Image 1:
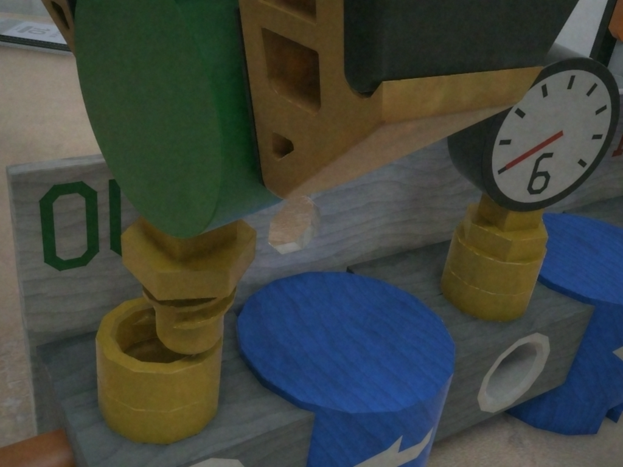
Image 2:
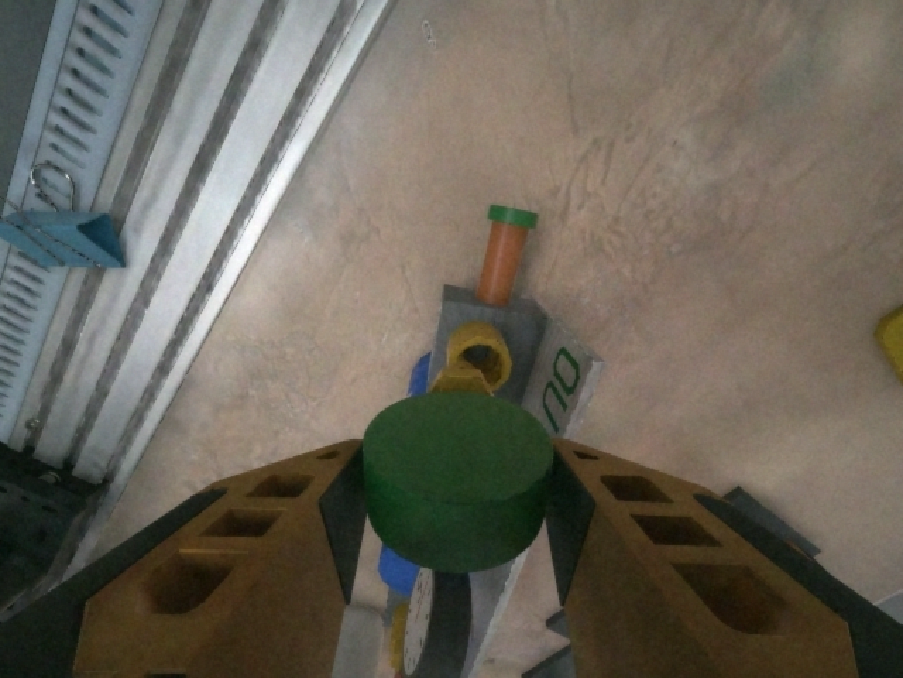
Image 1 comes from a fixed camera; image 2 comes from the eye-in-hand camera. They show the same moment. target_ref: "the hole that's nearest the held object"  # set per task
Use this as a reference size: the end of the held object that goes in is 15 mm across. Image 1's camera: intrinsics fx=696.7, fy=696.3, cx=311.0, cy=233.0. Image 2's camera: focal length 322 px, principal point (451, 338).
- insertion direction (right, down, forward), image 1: [-0.12, 0.86, 0.50]

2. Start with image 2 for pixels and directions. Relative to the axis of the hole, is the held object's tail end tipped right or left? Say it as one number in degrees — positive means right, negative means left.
-3

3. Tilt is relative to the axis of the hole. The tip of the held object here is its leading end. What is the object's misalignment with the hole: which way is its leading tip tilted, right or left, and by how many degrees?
Right, 3 degrees
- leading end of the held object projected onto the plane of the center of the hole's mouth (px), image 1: (189, 347)
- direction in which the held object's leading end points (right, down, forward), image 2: [0.05, -0.29, 0.95]

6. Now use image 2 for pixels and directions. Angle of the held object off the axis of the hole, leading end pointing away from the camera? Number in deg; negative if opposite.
6

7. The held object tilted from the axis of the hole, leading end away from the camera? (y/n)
yes
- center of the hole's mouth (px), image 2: (479, 366)
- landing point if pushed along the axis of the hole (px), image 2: (460, 370)
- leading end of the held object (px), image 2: (461, 374)
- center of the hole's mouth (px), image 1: (161, 330)
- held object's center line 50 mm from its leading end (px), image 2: (457, 441)
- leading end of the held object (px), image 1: (190, 333)
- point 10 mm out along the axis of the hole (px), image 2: (481, 377)
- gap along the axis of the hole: 4 mm

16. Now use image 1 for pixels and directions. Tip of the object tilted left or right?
Right

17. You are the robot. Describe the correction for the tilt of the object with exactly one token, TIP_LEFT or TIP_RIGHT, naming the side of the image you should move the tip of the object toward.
TIP_LEFT
